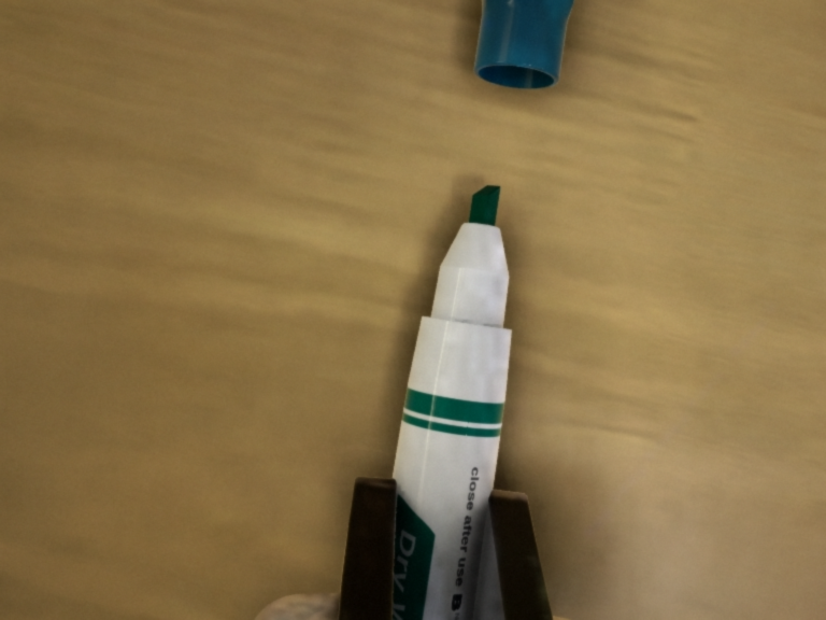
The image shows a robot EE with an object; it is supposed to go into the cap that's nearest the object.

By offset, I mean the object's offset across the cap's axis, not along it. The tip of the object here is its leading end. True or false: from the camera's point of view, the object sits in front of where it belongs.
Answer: False

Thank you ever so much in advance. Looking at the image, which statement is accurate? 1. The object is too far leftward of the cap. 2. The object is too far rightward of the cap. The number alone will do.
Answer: 1
